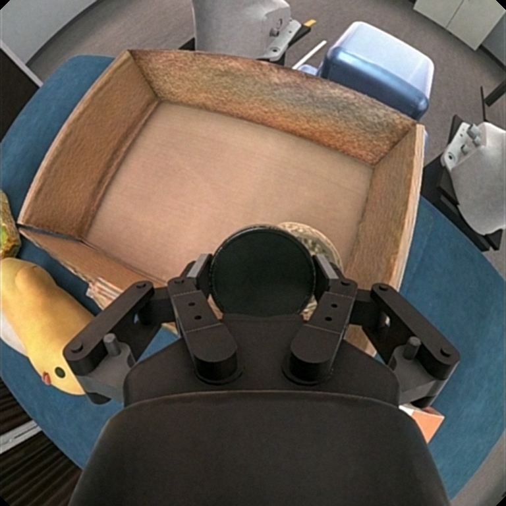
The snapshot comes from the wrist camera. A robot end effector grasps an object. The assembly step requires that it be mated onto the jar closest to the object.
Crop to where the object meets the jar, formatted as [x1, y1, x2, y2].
[150, 160, 380, 390]
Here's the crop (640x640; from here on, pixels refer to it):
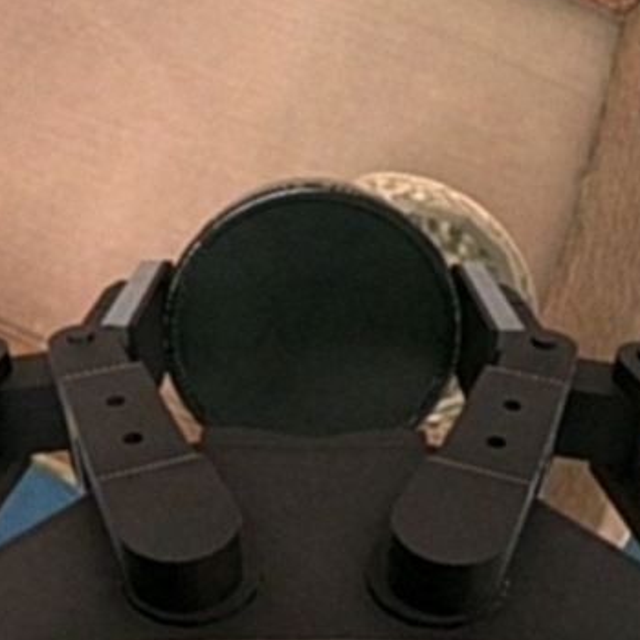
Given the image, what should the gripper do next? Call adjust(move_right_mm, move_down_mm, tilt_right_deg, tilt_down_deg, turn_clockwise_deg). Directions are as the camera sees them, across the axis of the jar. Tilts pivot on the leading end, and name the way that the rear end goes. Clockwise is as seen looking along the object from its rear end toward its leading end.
adjust(29.6, -2.8, 0, -19, 0)
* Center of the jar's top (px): [421, 307]
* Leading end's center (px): [310, 316]
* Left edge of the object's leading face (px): [173, 316]
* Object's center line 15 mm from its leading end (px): [312, 336]
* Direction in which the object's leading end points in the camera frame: [0.02, -0.21, 0.98]
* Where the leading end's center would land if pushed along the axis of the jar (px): [310, 319]
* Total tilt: 19°
